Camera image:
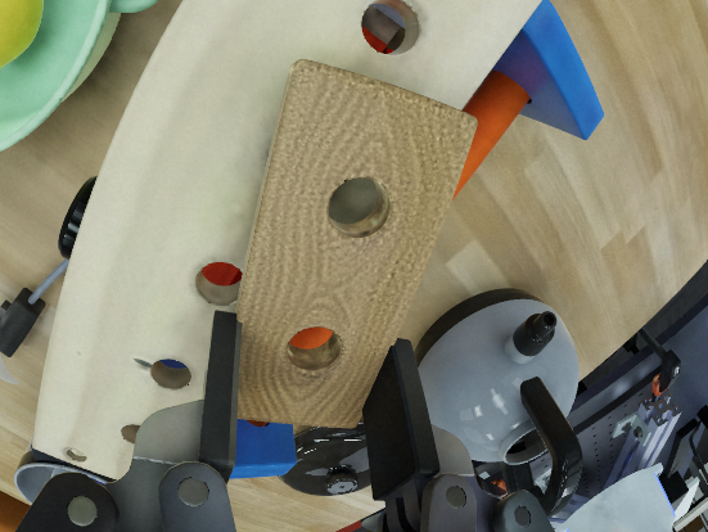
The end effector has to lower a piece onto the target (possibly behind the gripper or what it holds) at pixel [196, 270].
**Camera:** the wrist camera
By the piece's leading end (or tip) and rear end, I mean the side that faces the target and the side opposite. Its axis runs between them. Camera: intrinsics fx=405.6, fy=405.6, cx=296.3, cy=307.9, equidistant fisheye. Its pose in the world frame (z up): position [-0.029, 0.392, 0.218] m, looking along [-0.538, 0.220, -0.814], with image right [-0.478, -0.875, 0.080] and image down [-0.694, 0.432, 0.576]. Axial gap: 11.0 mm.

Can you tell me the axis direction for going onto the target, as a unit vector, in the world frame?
[0.00, 0.00, -1.00]
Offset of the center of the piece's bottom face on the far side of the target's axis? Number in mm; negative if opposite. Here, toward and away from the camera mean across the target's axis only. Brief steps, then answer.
Leading end at [328, 266], target at [196, 270]
Gap along the axis ≈ 11.0 mm
Pushed straight on, it lands at [322, 246]
Its miss has a component of 24.2 px toward the camera
Scale that way ≈ 3.28 px/mm
Offset = 24.2 / 3.28 = 7.4 mm
Final answer: -7.4
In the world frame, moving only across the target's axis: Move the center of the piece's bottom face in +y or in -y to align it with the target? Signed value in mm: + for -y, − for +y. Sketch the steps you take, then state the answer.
Move right ≈ -33.9 mm, along [-0.52, -0.85, 0.00]
Move away from the camera ≈ 7.4 mm, along [-0.85, 0.52, 0.00]
y: -33.9 × -0.85 + 7.4 × 0.52 = 32.7 mm
Final answer: -32.7
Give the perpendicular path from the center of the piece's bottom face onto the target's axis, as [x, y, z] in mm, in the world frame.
[11.4, 32.8, 0.0]
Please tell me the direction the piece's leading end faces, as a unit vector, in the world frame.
[-0.06, 0.07, -1.00]
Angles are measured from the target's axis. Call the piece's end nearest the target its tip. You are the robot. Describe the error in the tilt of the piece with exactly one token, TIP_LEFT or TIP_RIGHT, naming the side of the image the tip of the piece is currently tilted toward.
TIP_LEFT
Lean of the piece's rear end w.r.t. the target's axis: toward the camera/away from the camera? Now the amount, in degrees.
Toward, 5°
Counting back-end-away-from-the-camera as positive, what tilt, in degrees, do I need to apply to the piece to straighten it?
5 degrees
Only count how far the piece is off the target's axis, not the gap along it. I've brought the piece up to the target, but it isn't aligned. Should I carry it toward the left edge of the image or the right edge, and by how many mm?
The left edge, 33.9 mm
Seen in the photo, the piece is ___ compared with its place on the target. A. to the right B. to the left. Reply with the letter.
A
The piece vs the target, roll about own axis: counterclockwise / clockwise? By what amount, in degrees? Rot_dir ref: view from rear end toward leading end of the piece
Counterclockwise, 18°
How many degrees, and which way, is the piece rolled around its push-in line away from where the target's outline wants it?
18° counterclockwise.
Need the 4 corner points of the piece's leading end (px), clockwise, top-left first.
[291, 60], [459, 114], [349, 406], [219, 392]
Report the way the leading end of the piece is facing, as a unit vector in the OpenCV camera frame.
[-0.11, -0.51, 0.85]
